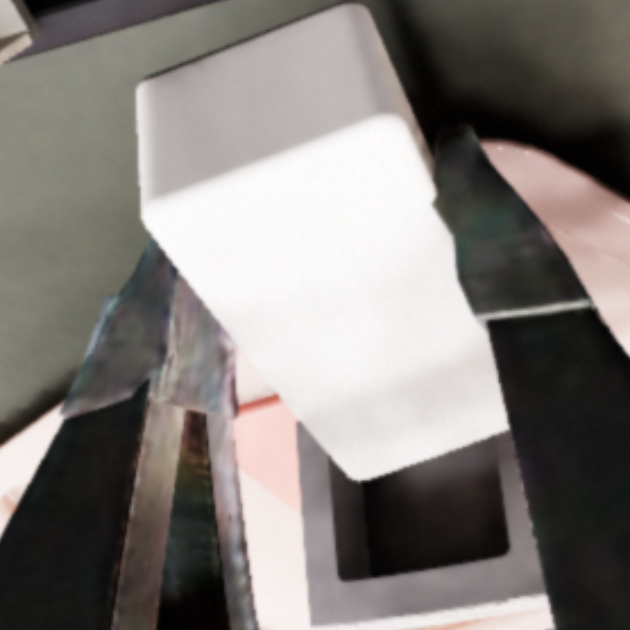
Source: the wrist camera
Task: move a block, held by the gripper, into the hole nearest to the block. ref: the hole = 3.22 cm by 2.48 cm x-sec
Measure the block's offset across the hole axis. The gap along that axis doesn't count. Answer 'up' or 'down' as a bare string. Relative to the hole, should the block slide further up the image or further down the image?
down
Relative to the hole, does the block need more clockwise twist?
Yes.
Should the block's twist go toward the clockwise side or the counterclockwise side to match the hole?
clockwise
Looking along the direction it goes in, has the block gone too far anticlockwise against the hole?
Yes
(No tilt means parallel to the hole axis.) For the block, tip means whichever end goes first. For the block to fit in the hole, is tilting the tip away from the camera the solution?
No
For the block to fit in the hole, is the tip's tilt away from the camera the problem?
Yes
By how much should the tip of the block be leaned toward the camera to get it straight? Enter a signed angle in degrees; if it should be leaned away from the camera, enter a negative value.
6.2°
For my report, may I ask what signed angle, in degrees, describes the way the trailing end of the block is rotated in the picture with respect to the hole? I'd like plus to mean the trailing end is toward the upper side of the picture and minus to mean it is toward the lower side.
+18.2°
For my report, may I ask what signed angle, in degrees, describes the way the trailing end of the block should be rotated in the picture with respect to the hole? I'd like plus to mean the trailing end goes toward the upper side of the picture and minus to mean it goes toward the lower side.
-18.2°
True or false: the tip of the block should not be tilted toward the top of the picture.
False
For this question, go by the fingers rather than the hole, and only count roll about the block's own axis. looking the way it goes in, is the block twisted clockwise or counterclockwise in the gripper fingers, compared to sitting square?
counterclockwise
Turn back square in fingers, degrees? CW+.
+10.3°
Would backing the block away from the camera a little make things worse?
No
